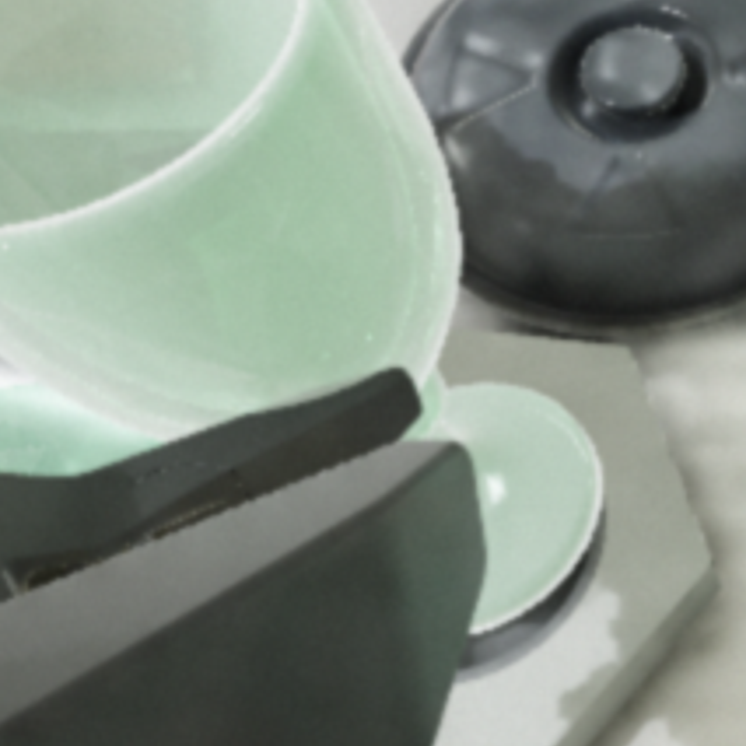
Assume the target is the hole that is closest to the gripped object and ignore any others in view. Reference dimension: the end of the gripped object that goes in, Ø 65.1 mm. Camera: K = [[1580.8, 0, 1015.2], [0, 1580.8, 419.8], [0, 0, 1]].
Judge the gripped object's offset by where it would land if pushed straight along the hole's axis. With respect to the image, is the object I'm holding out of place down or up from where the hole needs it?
up
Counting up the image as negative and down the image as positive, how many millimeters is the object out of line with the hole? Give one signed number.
-3 mm
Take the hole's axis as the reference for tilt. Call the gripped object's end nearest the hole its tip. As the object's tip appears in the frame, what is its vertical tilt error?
Tip tilted down
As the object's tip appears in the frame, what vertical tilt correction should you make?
Tip tilted up
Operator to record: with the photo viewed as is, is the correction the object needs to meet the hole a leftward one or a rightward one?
Leftward
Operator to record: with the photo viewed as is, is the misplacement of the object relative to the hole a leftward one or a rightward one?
Rightward
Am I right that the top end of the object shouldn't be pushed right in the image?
No
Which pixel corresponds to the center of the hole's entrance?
(448, 534)
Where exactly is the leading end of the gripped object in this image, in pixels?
(467, 511)
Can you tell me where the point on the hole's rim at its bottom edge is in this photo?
(425, 674)
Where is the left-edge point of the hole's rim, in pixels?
(303, 533)
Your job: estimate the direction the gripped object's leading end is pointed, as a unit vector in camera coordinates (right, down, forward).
[0.11, 0.52, 0.84]
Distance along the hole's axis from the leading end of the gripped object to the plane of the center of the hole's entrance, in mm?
7 mm
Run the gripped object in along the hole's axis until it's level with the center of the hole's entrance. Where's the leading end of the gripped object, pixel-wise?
(475, 521)
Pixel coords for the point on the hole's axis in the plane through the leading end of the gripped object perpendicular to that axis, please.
(439, 524)
